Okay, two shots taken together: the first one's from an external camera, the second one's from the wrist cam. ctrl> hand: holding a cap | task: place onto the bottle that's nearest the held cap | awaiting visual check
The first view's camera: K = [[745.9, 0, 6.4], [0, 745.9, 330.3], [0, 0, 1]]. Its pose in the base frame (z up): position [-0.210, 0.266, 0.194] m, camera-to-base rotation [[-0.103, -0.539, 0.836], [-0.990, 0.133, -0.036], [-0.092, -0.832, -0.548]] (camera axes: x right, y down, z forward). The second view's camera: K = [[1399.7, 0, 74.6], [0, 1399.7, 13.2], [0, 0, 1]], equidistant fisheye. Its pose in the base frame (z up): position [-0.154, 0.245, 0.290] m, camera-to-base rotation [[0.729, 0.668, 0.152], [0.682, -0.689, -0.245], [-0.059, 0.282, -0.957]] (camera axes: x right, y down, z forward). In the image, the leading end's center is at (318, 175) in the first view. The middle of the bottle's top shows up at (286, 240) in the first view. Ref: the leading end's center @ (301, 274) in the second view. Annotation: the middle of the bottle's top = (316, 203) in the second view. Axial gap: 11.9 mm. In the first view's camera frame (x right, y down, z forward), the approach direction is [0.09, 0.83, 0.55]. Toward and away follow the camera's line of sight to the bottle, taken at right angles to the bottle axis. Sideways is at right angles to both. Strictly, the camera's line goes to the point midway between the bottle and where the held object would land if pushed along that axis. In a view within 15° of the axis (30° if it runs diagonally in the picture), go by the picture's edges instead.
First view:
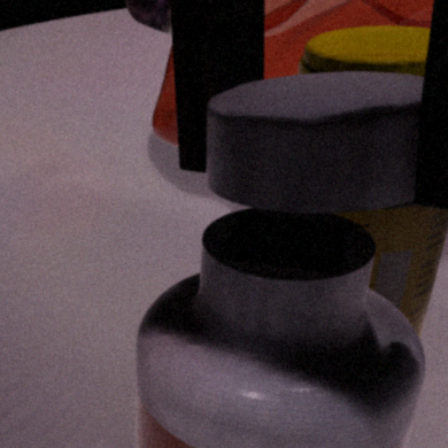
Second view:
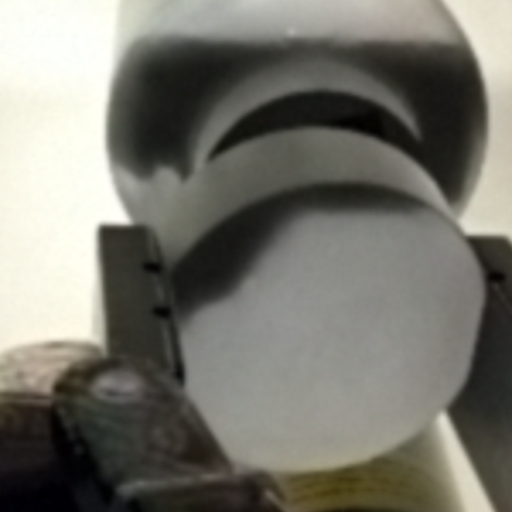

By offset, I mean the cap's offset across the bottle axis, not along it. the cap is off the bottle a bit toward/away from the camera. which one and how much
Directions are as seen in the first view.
away, 3.0 mm

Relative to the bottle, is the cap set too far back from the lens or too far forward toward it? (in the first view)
Too far back from the lens, 3.0 mm.

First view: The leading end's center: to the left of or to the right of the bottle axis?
right

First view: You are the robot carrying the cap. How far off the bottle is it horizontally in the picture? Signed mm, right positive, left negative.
+4.0 mm

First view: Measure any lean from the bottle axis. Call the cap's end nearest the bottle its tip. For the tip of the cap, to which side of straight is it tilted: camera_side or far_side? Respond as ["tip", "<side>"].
["tip", "camera_side"]

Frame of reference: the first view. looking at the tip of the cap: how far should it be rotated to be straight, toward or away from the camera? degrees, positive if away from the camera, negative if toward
+4°

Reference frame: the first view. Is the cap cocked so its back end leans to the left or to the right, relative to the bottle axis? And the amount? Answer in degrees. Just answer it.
left, 4°

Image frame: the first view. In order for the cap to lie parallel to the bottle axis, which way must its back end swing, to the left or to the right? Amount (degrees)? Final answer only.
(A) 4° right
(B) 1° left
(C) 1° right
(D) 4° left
A
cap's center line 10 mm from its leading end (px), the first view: (322, 120)
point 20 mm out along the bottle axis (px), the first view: (299, 137)
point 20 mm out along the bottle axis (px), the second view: (333, 274)
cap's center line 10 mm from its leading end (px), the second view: (315, 317)
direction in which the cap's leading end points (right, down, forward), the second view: [-0.03, -0.33, 0.94]
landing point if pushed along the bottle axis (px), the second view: (293, 232)
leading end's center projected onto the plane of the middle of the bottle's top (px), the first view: (309, 234)
